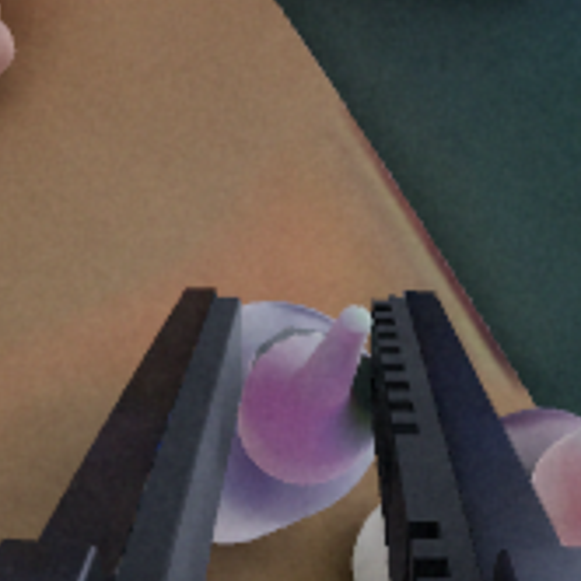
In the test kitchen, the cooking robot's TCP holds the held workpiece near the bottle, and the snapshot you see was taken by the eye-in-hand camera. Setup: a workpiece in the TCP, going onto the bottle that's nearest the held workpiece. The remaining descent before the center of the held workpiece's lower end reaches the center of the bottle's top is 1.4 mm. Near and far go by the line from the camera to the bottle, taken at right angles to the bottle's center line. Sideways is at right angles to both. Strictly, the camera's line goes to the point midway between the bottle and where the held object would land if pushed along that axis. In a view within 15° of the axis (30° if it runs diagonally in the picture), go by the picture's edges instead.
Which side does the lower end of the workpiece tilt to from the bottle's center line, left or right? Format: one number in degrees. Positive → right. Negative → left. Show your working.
Lower end at (303, 420)
30 mm back along its center line: (341, 336)
If it were straight, that would be at (348, 341)
The difference has a component of 8.1 px left
At about 11.05 px/mm, that's 8.1 / 11.05 = 0.7 mm
Its rear end leans asin(0.7 / 30) = 1° that way, so its lower end points right
So: 1

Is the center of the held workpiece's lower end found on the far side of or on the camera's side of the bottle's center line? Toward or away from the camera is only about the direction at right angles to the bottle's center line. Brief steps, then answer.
Lower end at (303, 420), bottle at (300, 372)
Gap along the axis ≈ 1.4 mm
Pushed straight on, it lands at (301, 423)
Its miss has a component of 45.5 px towards the camera
Scale that way ≈ 7.52 px/mm
Offset = 45.5 / 7.52 = 6.1 mm
So: Camera's side

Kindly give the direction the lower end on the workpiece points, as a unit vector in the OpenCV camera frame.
[-0.18, 0.34, 0.92]
